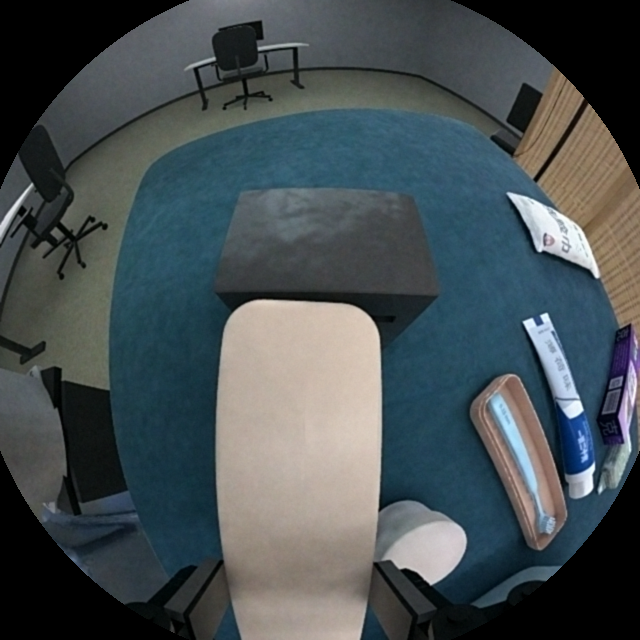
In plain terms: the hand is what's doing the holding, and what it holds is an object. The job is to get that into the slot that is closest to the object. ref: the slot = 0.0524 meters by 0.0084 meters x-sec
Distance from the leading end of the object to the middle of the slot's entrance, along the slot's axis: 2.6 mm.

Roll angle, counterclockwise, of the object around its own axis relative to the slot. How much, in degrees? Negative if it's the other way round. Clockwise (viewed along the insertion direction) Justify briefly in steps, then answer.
Across its leading end, its midline runs from [248, 300] to [358, 305]
Matched to the slot, that would run from [249, 302] to [359, 304]
So it's rolled about 5° clockwise
Answer: -5

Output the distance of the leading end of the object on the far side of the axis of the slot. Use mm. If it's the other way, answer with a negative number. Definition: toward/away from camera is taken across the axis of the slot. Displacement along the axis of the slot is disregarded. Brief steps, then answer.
Leading end at [303, 303], slot at [334, 318]
Gap along the axis ≈ 2.6 mm
Pushed straight in, it lands at [303, 296]
Its miss has a component of 21.7 px closer to the camera
Scale that way ≈ 1.06 px/mm
Offset = 21.7 / 1.06 = 20.5 mm
Answer: -20.5

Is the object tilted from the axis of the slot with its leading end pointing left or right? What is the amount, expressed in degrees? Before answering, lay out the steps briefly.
Leading end at [303, 303]
50 mm back along its center line: [298, 459]
If it were straight, that would be at [298, 460]
The difference has a component of 0.8 px left
At about 3.36 px/mm, that's 0.8 / 3.36 = 0.2 mm
Its tail end leans asin(0.2 / 50) = 0° that way
Answer: 0°

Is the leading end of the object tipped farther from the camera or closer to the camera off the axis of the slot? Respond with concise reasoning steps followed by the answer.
Leading end at [303, 303]
50 mm back along its center line: [298, 459]
If it were straight, that would be at [298, 460]
The difference has a component of 1.1 px farther from the camera
At about 0.76 px/mm, that's 1.1 / 0.76 = 1.4 mm
Its tail end leans asin(1.4 / 50) = 2° that way, so its leading end points closer to the camera
Answer: Closer

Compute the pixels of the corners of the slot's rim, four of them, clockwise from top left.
[270, 313], [398, 315], [392, 322], [274, 321]

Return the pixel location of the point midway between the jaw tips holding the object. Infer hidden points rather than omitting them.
[299, 590]
